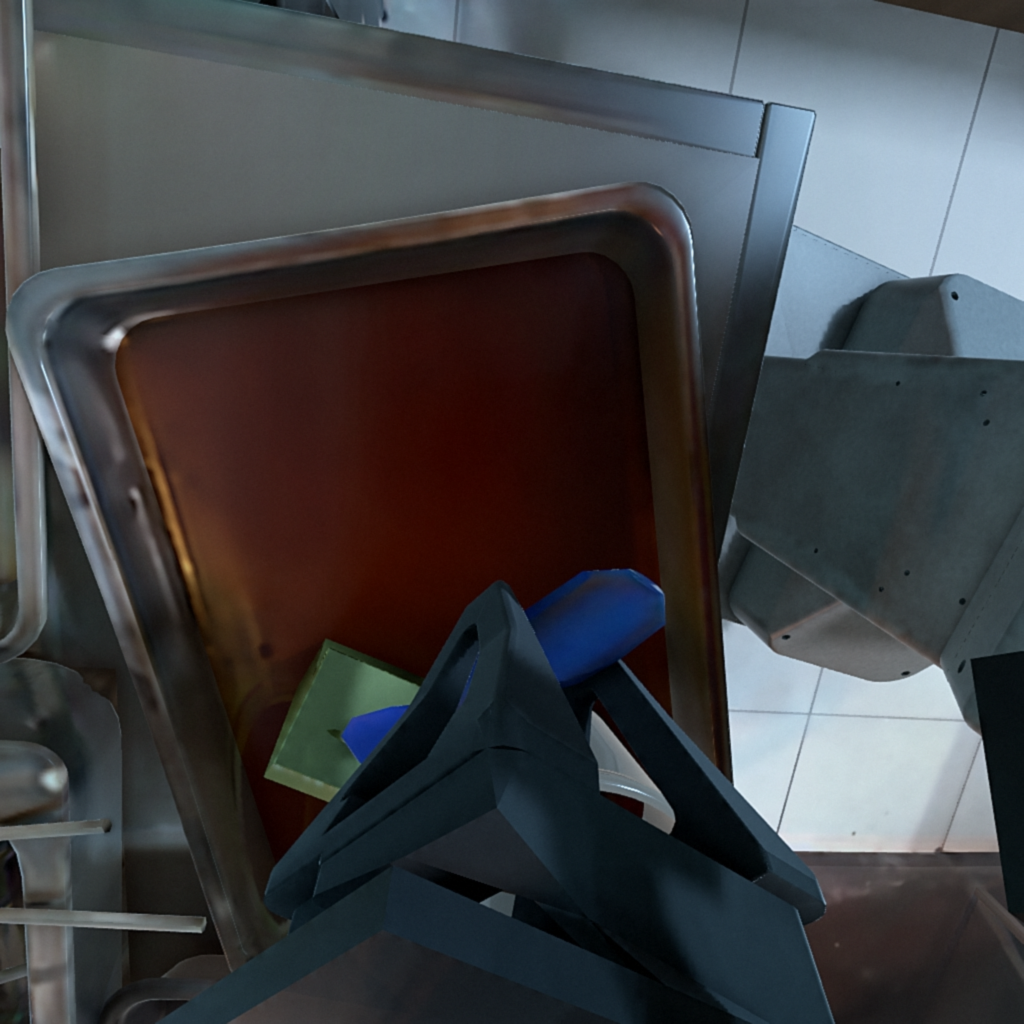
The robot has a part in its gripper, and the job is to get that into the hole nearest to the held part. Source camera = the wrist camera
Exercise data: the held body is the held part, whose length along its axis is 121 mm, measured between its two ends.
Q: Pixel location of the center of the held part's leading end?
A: (366, 761)

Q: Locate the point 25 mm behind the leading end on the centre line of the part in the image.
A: (408, 735)

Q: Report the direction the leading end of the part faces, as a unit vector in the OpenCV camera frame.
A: [-0.65, 0.53, 0.55]

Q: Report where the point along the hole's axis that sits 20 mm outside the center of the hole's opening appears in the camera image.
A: (383, 739)

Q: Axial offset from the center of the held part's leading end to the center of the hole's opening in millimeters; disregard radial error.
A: Unclear when looking along the axis: roughly 23 to 49 mm. A side view would settle it.

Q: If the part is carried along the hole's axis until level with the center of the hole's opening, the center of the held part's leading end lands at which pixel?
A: (352, 769)

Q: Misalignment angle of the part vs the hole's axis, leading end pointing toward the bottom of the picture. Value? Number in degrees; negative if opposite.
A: 12.4

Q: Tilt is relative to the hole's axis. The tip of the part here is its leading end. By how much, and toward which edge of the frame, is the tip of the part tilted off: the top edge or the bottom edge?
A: 12.4° toward the bottom edge

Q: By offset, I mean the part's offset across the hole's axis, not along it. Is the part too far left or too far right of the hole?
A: left

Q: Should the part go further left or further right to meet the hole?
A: right

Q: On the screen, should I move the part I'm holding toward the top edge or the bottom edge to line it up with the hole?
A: top
